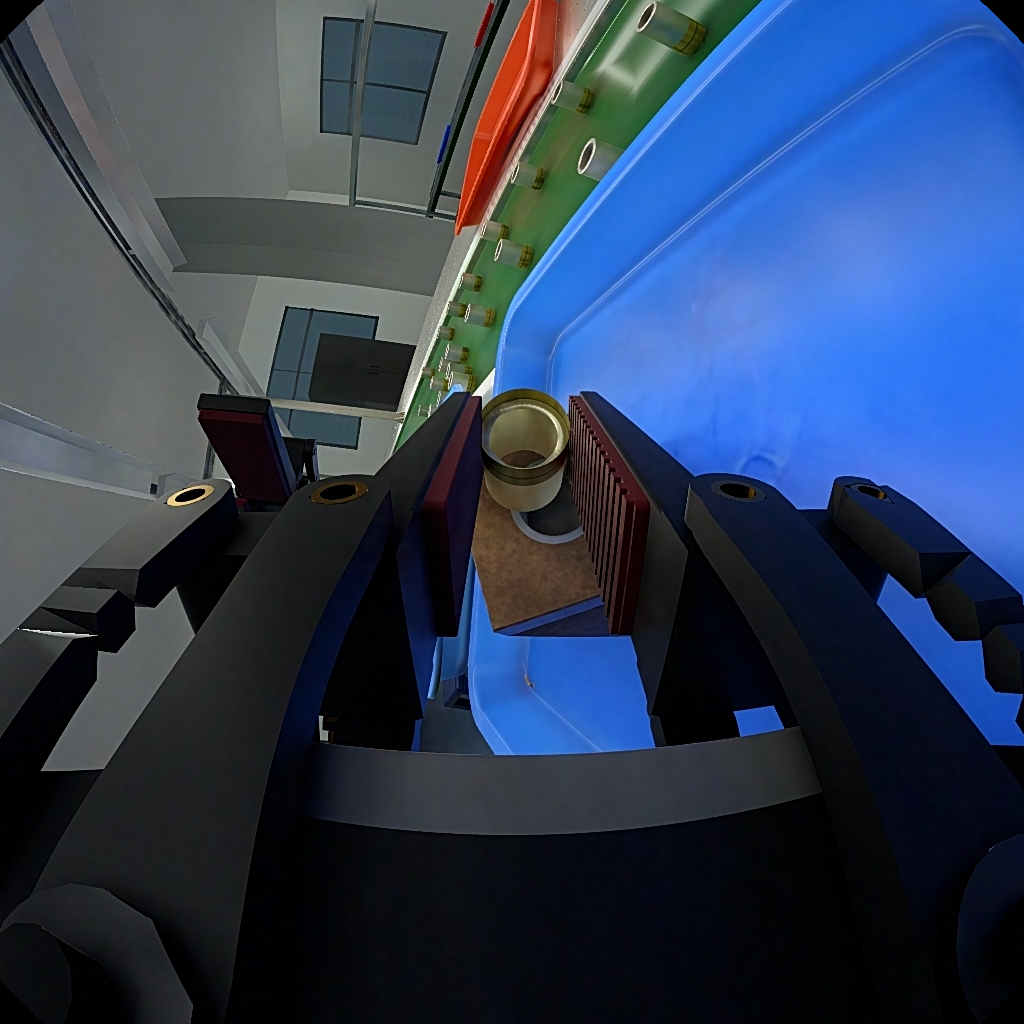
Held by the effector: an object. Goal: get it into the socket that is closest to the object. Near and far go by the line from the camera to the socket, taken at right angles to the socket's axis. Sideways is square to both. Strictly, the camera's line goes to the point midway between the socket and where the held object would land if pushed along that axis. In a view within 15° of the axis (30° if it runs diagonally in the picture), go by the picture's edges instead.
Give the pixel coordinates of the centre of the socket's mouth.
(555, 498)
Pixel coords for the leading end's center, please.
(523, 476)
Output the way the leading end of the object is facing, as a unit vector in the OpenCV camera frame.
[0.02, 0.34, 0.94]
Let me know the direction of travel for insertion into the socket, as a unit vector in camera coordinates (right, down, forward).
[0.25, 0.31, 0.92]
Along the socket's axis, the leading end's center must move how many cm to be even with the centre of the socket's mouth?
0.7 cm
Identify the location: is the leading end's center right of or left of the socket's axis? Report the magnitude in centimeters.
0.5 cm left
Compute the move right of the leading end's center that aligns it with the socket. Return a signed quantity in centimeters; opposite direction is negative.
0.5
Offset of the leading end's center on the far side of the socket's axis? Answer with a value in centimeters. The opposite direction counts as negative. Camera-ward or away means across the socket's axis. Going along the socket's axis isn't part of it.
0.9
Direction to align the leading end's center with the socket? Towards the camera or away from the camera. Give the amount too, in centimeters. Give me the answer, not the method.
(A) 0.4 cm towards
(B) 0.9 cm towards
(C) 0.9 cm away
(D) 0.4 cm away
B
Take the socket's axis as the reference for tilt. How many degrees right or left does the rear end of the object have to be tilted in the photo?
12.2° left.
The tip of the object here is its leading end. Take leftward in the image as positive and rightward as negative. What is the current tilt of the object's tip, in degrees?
12.2°
